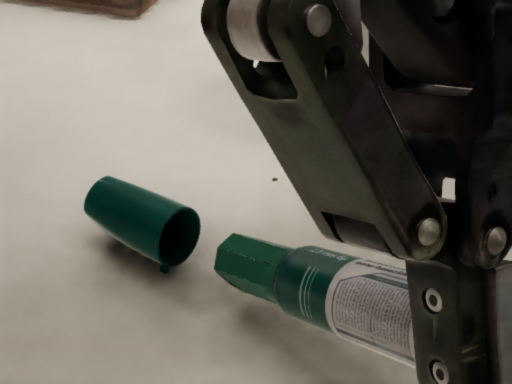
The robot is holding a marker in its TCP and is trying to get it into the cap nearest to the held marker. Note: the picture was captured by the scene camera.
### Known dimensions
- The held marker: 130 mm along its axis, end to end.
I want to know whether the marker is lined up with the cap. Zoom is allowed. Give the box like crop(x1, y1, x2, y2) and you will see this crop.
crop(70, 84, 370, 384)
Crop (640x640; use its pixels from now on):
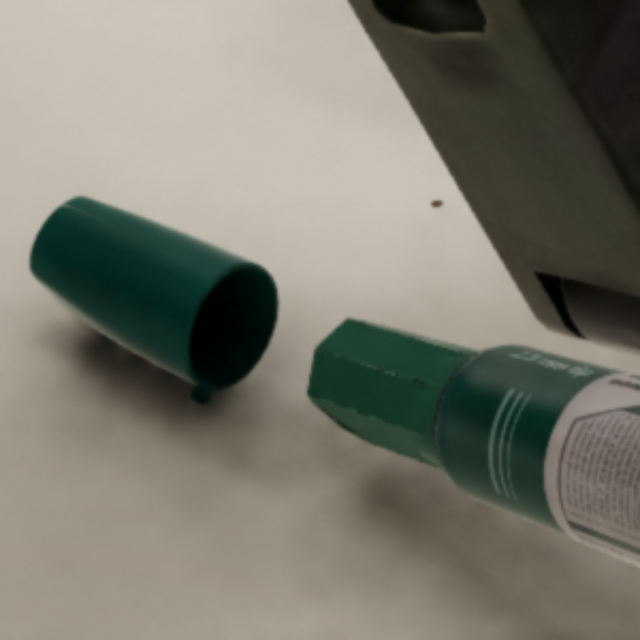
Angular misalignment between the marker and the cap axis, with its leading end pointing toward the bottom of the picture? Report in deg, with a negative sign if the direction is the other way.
4
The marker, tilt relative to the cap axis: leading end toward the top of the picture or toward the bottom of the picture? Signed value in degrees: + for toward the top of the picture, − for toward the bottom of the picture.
-4
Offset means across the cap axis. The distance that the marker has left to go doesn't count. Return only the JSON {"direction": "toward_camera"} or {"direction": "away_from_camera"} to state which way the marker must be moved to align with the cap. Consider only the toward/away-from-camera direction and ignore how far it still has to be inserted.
{"direction": "toward_camera"}
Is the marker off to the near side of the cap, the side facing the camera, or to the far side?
far
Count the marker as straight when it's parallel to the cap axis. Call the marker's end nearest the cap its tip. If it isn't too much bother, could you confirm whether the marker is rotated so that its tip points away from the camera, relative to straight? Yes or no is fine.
Yes
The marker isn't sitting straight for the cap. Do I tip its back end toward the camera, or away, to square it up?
Away
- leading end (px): (355, 374)
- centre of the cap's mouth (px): (232, 327)
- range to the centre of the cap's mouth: 37.7 cm
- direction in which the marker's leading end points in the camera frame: [-0.59, -0.15, 0.79]
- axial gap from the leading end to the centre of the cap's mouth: 20.1 mm
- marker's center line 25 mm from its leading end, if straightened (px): (503, 445)
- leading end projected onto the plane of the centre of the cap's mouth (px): (245, 322)
